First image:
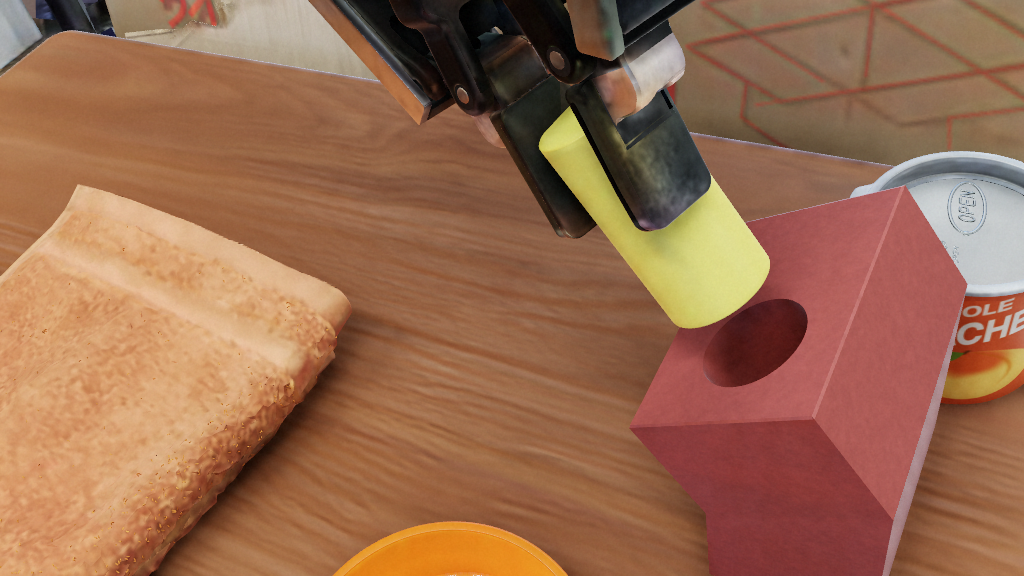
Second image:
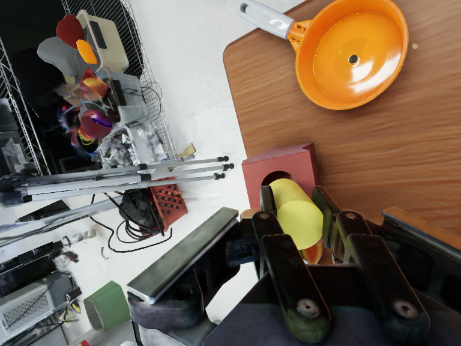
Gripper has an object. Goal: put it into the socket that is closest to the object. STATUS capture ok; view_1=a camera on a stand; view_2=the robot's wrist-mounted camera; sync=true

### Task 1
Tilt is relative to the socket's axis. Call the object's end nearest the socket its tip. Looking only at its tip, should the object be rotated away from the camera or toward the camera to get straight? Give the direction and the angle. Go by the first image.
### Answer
Away from the camera, 3°

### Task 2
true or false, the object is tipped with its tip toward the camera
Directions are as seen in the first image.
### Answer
true

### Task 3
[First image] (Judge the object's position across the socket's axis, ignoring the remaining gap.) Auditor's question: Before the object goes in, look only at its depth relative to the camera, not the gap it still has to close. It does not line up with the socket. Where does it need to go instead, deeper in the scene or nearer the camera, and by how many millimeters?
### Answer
Nearer the camera, 3 mm

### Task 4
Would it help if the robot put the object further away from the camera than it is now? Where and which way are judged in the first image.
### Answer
No

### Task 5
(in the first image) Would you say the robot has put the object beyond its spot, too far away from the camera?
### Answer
Yes

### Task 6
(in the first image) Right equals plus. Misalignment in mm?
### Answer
2 mm
